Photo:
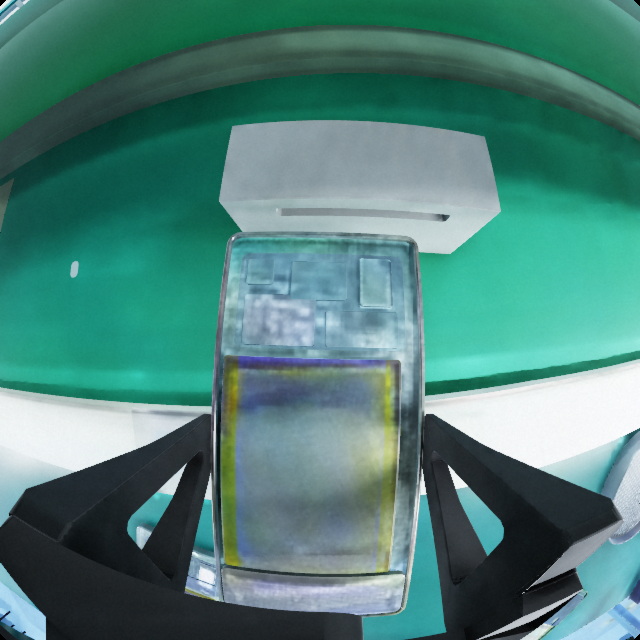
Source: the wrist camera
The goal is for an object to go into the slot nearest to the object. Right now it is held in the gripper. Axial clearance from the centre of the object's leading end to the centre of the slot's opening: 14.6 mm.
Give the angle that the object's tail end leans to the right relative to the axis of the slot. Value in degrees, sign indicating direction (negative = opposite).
0
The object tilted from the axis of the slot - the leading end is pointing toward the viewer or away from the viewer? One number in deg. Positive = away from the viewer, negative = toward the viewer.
8
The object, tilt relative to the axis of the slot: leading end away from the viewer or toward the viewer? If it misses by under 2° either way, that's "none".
Away
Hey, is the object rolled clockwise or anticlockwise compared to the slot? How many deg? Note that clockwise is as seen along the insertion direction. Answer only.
2° clockwise
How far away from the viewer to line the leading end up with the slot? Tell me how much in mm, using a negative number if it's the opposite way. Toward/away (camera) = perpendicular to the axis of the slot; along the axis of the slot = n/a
8.4
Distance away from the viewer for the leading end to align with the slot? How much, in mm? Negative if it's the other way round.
8.4
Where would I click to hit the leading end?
(323, 235)
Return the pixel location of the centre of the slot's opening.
(364, 212)
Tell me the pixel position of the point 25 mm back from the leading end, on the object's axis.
(321, 291)
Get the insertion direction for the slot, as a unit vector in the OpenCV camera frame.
[0.02, -1.00, 0.09]
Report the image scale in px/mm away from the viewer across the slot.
0.9
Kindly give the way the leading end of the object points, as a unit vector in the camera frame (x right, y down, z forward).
[0.03, -0.97, 0.22]
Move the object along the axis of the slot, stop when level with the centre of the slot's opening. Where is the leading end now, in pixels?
(323, 204)
